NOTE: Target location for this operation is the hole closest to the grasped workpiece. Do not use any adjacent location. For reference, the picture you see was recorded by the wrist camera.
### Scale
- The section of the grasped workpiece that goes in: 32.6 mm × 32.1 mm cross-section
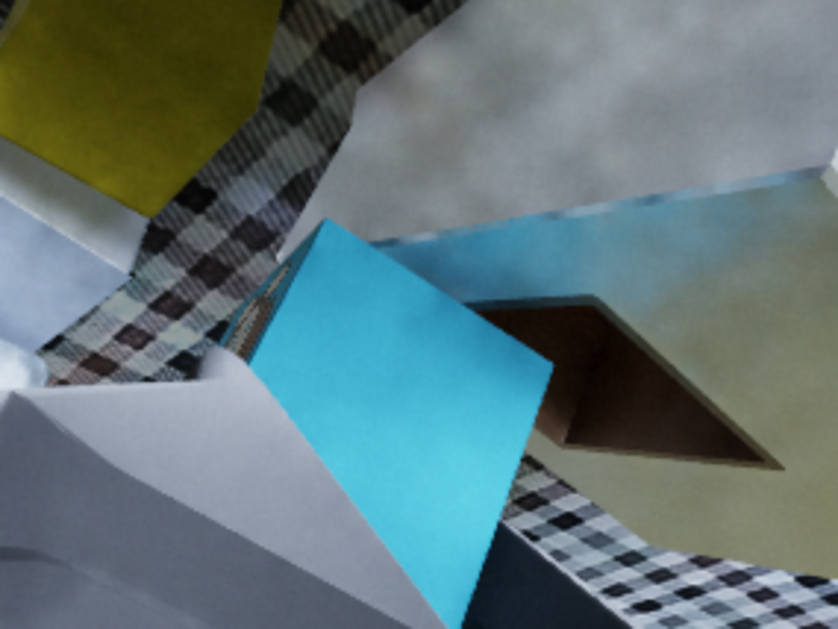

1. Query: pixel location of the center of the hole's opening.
(575, 385)
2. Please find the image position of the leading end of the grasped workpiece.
(385, 333)
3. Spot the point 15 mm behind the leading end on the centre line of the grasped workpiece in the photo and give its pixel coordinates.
(338, 434)
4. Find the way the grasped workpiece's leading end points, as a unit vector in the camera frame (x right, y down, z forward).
[0.37, -0.80, 0.48]
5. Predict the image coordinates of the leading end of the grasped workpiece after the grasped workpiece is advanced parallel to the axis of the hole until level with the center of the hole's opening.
(404, 297)
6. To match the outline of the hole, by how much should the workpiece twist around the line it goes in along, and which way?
Clockwise, 17°.
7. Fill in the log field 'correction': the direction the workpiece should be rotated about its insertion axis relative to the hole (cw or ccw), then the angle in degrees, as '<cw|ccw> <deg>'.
cw 17
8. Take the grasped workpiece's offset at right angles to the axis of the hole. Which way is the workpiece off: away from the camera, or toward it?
toward
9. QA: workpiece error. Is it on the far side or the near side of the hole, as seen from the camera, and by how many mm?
Near side, 2.6 mm
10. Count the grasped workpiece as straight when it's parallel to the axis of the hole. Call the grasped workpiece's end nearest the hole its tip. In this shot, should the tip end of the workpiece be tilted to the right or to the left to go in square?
It should be tilted to the right.
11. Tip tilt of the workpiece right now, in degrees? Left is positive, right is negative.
+2°
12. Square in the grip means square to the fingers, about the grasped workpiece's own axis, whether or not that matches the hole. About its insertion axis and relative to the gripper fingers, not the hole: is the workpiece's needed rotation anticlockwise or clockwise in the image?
clockwise
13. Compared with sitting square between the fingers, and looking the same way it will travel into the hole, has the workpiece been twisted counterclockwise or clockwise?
counterclockwise
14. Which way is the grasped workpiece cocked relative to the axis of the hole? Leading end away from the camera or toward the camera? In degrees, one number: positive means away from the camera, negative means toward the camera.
+9
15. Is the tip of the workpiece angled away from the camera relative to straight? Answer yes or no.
yes
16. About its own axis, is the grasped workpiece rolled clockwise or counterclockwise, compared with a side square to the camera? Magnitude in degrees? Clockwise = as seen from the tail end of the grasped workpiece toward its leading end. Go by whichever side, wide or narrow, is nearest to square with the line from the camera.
clockwise, 14°
